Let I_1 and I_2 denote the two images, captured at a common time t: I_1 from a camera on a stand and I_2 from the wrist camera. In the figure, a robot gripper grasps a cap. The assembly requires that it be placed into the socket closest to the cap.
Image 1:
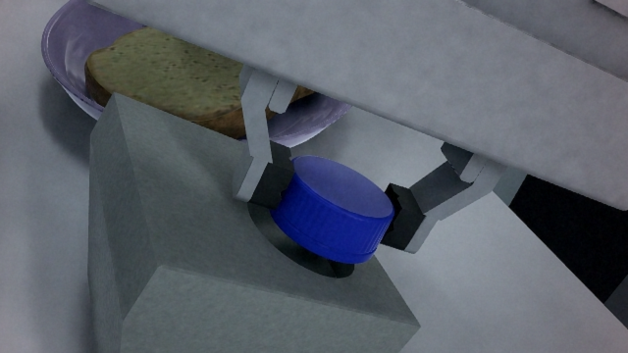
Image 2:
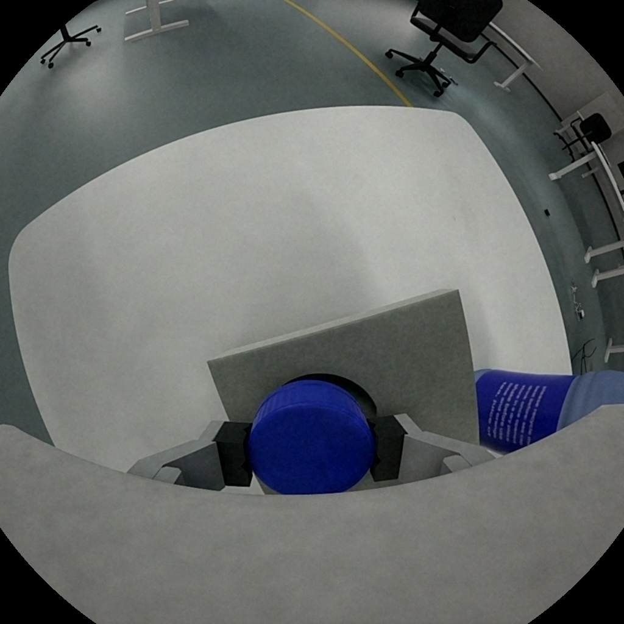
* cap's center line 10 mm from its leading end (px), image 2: (310, 444)
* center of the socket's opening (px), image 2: (321, 426)
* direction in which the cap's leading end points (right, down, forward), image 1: [-0.42, 0.82, 0.38]
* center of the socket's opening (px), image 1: (302, 232)
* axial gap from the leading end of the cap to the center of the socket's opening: 6.2 mm

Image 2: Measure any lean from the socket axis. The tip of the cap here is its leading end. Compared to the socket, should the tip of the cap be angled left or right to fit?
Right.

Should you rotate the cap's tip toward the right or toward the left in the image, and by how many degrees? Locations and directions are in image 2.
Toward the right, 8°
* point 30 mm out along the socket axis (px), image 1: (350, 167)
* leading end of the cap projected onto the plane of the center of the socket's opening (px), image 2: (311, 422)
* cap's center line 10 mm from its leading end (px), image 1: (334, 204)

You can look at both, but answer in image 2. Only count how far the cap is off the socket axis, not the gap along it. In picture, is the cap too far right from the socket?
No

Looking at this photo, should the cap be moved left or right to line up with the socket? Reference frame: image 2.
It should be moved right.
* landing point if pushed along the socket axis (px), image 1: (311, 240)

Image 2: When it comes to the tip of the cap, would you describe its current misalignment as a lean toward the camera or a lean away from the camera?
Away

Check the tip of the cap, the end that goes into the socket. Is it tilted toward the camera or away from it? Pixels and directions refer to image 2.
Away from it

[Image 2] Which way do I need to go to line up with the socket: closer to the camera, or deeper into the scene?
Deeper into the scene.

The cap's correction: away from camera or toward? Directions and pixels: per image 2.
Away from the camera.
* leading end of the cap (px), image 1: (321, 227)
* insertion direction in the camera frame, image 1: [-0.55, 0.77, 0.32]
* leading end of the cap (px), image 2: (309, 430)
